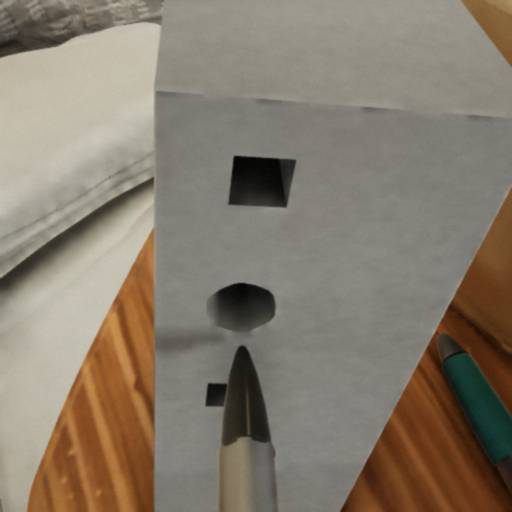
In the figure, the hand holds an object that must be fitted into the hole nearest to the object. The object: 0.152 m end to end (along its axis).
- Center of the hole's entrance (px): [241, 308]
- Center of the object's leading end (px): [242, 348]
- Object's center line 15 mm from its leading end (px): [245, 429]
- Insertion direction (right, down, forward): [-0.06, -0.70, 0.71]
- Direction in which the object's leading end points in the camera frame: [-0.05, -0.70, 0.71]
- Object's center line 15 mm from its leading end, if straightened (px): [246, 429]
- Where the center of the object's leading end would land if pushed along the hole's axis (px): [241, 332]

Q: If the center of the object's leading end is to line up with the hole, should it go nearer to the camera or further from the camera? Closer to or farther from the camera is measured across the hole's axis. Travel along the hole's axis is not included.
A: Nearer

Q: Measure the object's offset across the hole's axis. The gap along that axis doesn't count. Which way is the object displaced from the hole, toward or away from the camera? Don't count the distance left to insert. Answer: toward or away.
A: away

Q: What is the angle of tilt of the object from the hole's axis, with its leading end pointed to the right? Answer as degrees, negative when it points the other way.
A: 1
